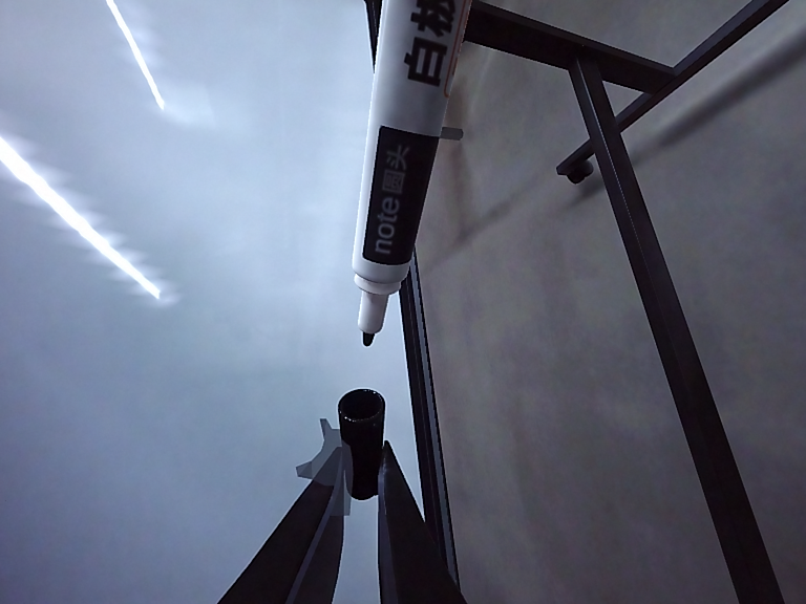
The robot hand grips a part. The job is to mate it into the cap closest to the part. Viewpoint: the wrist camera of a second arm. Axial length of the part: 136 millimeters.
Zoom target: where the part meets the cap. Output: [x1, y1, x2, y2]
[270, 250, 510, 490]
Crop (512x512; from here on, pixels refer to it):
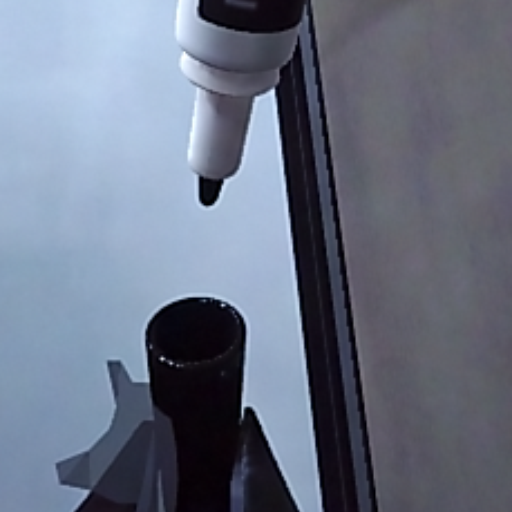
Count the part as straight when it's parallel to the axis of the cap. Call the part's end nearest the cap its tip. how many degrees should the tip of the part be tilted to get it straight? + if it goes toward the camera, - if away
+8°
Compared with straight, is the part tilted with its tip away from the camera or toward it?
It's tilted with its tip away from the camera.
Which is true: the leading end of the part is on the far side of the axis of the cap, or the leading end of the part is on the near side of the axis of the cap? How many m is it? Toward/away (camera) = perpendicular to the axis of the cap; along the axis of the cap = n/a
0.0095 m to the far side
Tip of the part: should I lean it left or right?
Right.
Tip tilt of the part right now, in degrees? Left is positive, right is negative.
+7°
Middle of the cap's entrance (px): (196, 329)
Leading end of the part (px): (206, 204)
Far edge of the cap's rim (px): (196, 301)
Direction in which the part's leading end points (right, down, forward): [-0.19, 0.83, 0.53]
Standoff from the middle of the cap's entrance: 0.0146 m
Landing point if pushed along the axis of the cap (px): (206, 285)
